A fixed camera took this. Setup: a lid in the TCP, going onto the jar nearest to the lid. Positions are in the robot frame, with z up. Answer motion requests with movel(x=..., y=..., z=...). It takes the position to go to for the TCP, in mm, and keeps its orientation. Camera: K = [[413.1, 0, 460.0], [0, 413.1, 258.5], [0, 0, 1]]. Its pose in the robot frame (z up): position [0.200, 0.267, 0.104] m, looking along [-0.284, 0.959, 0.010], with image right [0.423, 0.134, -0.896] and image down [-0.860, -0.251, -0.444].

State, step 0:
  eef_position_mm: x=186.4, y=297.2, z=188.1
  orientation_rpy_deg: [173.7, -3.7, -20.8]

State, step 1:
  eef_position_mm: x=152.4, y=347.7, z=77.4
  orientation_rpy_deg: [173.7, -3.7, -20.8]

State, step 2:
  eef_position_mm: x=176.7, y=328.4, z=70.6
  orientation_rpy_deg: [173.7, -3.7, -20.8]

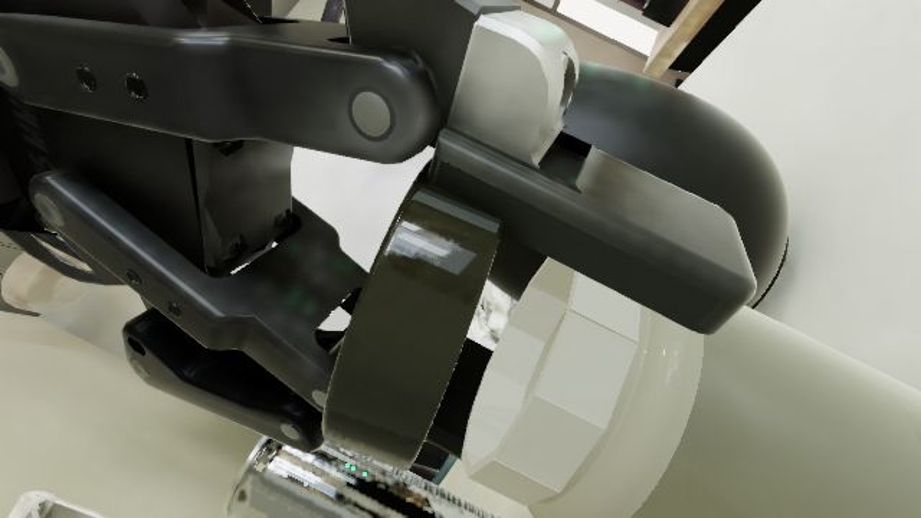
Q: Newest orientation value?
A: [173.7, -3.7, -20.8]
